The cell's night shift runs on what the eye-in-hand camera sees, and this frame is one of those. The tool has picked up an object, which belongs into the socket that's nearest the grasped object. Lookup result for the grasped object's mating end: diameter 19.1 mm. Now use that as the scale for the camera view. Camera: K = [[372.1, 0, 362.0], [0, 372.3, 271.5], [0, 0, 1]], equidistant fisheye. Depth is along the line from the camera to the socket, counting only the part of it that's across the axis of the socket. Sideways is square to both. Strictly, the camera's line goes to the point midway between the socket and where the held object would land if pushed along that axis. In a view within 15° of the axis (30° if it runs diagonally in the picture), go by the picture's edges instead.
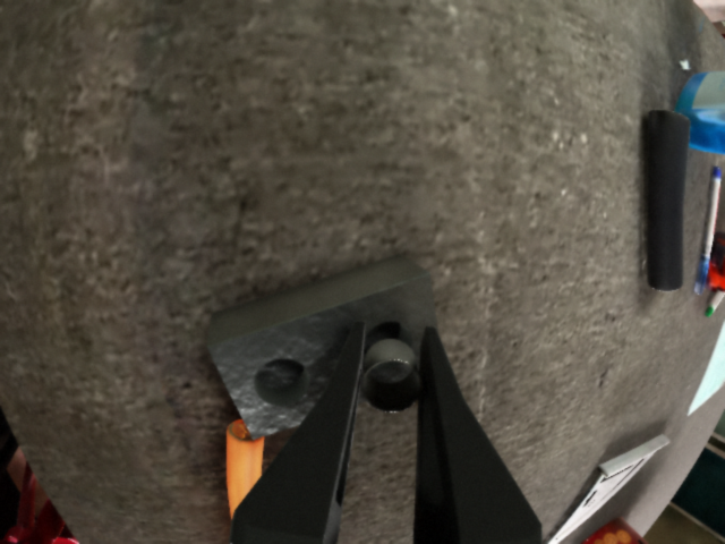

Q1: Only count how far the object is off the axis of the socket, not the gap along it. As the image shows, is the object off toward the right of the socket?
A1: No
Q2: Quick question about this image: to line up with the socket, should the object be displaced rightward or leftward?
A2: It should be displaced rightward.
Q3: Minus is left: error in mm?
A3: -2.7 mm
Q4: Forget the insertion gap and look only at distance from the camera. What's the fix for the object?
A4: Move it toward the camera.
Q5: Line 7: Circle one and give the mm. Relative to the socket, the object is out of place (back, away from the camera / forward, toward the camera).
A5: Back, away from the camera, 3.9 mm
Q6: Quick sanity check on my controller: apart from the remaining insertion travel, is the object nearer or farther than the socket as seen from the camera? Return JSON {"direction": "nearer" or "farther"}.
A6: {"direction": "farther"}
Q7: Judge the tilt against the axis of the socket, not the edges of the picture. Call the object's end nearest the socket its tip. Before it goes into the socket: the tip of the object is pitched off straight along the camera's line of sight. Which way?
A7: Away from the lens
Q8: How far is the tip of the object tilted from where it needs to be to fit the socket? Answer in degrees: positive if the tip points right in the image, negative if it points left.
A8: +12.0°
